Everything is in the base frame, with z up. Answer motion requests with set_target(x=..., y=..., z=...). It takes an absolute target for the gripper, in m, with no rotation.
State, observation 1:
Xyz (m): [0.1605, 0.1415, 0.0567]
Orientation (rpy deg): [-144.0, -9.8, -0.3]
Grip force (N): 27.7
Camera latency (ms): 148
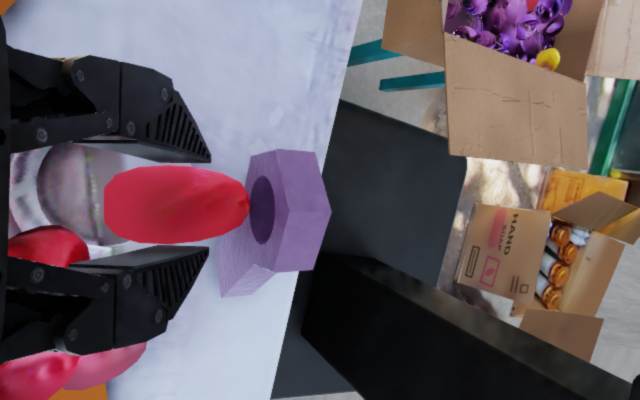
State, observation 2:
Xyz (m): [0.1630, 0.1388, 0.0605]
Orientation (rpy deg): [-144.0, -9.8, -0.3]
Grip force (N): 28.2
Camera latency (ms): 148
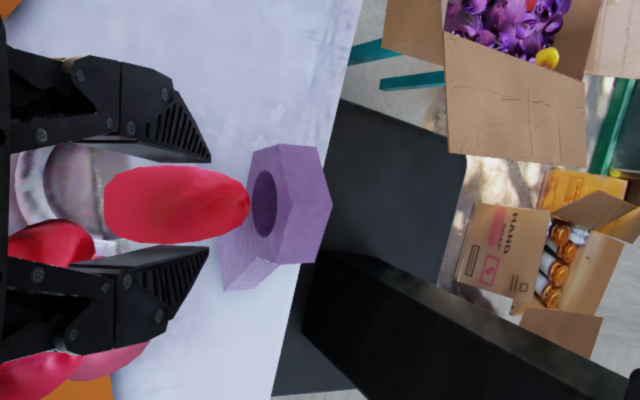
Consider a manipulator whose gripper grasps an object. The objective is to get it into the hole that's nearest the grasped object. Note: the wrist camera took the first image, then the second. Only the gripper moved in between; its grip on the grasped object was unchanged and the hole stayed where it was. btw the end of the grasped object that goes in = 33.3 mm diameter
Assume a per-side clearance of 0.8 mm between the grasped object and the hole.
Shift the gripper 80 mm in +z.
set_target(x=0.1630, y=0.1388, z=0.1405)
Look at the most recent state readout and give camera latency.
148 ms
